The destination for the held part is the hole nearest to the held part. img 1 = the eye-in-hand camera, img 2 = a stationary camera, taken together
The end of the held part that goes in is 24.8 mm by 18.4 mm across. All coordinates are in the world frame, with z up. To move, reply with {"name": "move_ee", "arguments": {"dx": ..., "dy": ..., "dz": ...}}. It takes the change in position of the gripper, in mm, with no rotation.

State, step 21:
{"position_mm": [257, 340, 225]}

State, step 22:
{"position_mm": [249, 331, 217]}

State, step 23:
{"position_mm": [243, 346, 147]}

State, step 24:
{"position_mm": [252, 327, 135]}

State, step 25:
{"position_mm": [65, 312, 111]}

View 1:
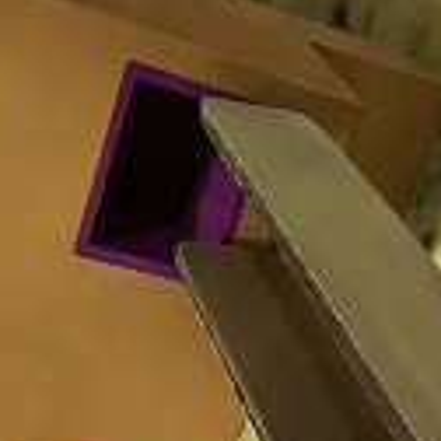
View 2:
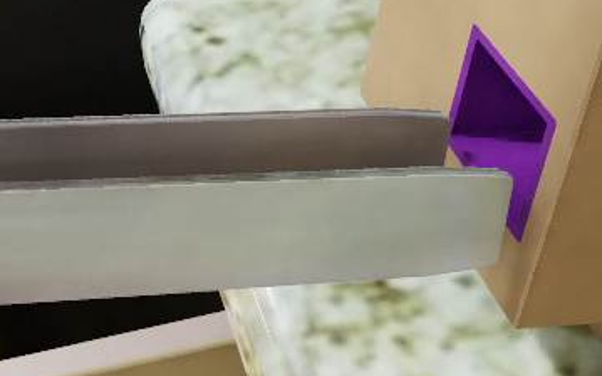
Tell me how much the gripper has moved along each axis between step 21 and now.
[-192, -28, -114]
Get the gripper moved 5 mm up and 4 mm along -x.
{"name": "move_ee", "arguments": {"dx": -4, "dy": 0, "dz": 5}}
